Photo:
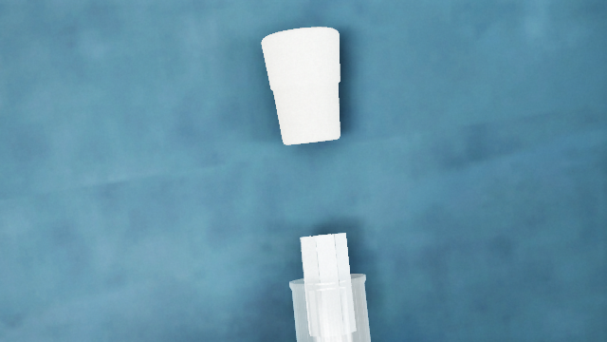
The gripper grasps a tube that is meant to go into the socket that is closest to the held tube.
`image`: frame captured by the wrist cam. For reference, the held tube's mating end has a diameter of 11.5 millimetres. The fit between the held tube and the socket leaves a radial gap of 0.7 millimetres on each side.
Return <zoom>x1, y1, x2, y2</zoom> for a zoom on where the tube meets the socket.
<zoom>120, 2, 460, 342</zoom>
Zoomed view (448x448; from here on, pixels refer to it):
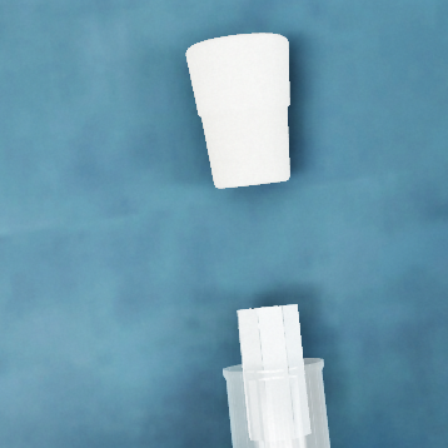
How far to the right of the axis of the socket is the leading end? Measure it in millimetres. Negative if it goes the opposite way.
0.0
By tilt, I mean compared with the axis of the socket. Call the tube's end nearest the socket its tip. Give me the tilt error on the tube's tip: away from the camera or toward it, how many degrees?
Away from the camera, 10°
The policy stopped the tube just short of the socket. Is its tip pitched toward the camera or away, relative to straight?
Its tip is pitched away from the camera.
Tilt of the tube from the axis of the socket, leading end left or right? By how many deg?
1 degree right
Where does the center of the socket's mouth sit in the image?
(252, 184)
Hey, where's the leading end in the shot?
(266, 307)
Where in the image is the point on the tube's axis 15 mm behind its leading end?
(274, 385)
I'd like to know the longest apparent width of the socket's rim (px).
66
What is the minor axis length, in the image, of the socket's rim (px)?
1
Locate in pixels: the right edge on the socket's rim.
(286, 180)
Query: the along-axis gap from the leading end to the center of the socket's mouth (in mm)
24.2
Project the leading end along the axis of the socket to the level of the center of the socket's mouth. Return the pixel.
(252, 184)
